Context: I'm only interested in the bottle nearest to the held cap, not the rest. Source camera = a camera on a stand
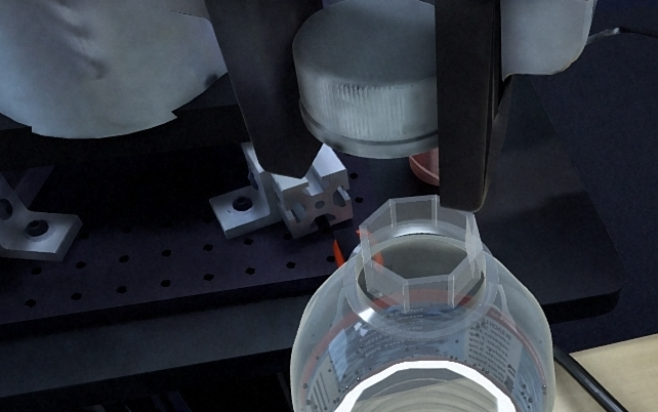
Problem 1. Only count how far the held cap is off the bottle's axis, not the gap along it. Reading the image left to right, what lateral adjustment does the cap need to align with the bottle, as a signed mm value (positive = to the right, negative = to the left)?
+4.6 mm
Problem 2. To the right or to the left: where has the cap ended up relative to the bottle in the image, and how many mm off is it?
To the left, 4.6 mm
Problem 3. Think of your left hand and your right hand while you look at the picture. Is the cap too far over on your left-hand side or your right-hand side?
It's too far over on the left-hand side.
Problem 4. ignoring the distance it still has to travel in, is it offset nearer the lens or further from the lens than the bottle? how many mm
further from the lens, 13.2 mm
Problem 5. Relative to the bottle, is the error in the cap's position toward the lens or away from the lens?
Away from the lens
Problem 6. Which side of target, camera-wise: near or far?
Far.
